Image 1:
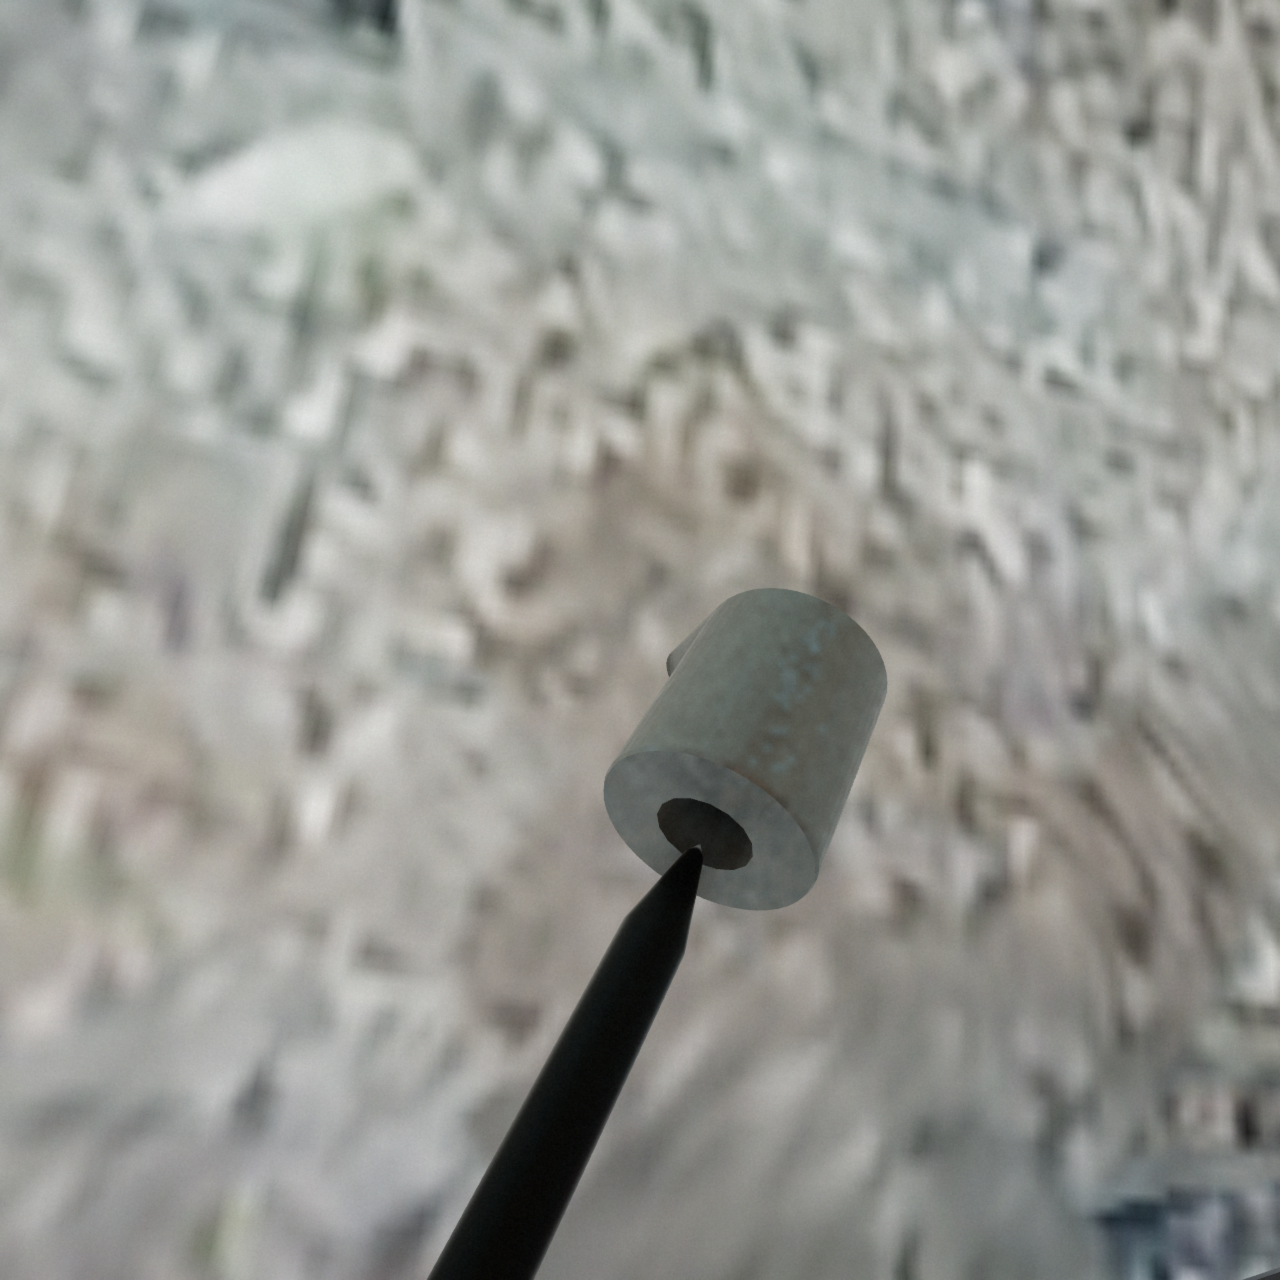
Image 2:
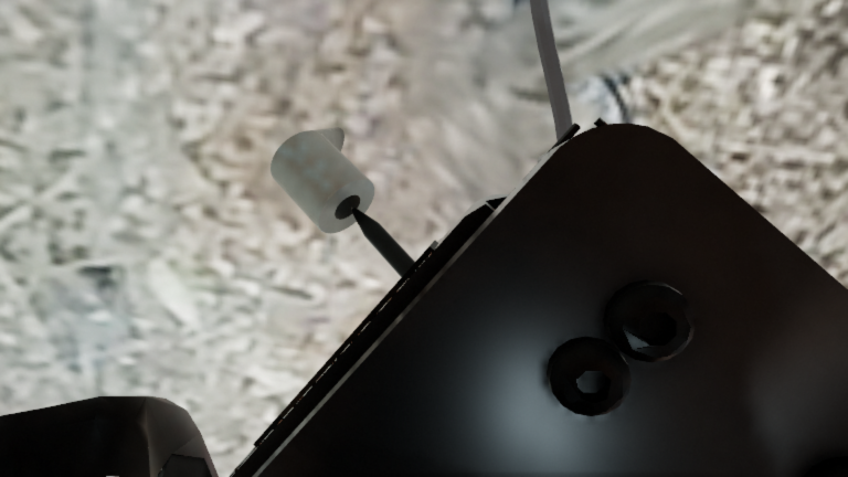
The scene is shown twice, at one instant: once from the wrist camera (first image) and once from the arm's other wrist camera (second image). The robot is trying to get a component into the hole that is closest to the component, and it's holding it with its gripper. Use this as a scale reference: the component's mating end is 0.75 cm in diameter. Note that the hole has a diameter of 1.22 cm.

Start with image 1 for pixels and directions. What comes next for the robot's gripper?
Tilt the component's rear end 3.5° away from the camera, pivoting on its leading end. Then guide it straight in.
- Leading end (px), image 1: [700, 843]
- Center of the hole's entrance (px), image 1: [704, 834]
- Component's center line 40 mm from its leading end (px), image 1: [527, 1185]
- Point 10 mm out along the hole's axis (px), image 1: [668, 902]
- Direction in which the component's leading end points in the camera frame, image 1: [0.42, -0.56, 0.71]
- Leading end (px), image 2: [351, 207]
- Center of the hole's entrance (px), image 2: [347, 207]
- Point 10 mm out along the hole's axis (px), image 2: [363, 223]
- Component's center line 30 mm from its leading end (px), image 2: [398, 258]
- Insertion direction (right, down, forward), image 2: [-0.68, -0.65, 0.33]
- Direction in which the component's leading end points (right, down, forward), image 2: [-0.64, -0.66, 0.39]
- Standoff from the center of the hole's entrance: 0.0004 m
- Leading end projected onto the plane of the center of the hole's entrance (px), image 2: [350, 206]
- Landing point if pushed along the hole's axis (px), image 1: [701, 841]

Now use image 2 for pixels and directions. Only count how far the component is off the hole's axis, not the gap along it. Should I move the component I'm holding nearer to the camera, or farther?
I should move it nearer.

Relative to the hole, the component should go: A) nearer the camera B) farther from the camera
A
